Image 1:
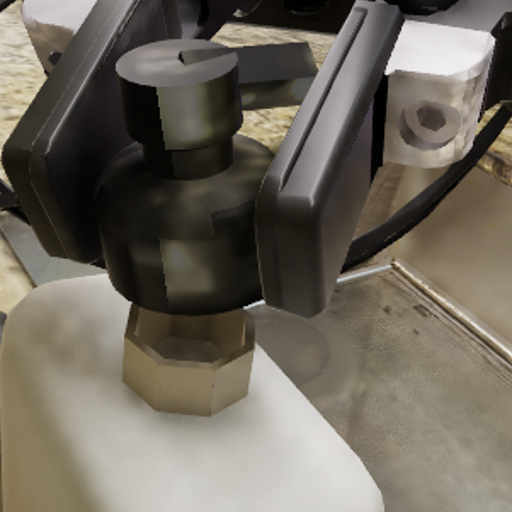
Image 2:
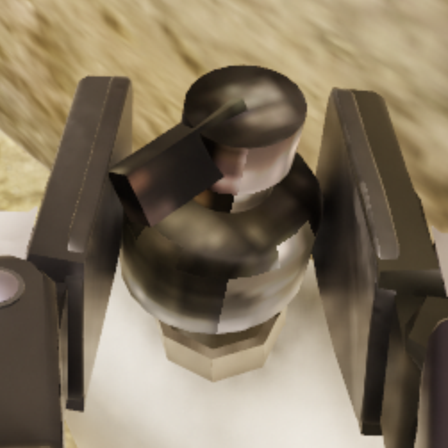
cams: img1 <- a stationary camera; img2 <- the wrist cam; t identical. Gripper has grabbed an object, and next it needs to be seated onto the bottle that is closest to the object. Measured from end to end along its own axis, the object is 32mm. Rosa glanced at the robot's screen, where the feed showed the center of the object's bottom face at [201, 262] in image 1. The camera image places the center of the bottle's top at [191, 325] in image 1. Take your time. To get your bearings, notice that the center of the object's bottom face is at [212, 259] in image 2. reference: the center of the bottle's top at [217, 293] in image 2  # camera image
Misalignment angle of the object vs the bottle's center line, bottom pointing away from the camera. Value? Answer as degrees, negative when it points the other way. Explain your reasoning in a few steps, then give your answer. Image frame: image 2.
If it were straight, the object would be seen about 27° from end-on
It's seen about 36° from end-on
Its top leans 36 - 27 = 9° further from the camera, so its bottom points nearer to the camera
So: -9

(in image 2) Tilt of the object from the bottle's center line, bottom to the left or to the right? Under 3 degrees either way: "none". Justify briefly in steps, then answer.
Bottom at [212, 259]
30 mm back along its center line: [244, 105]
If it were straight, that would be at [207, 136]
The difference has a component of 38.7 px to the right
At about 8.92 px/mm, that's 38.7 / 8.92 = 4.3 mm
Its top leans asin(4.3 / 30) = 8° that way, so its bottom points to the left
So: Left

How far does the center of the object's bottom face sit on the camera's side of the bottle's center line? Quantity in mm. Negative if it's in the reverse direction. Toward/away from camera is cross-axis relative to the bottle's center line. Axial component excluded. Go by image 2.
0.0
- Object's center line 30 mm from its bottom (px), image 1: [177, 64]
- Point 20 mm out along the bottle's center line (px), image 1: [204, 206]
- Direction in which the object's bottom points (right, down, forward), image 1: [0.07, 0.81, 0.59]
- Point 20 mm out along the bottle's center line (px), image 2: [214, 227]
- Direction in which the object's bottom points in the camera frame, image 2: [-0.07, 0.68, 0.73]
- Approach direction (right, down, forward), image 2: [0.08, 0.56, 0.82]
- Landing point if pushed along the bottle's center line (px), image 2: [214, 294]
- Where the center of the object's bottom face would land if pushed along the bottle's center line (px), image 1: [194, 326]

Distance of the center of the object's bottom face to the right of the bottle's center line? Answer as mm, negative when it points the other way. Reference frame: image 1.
0.4
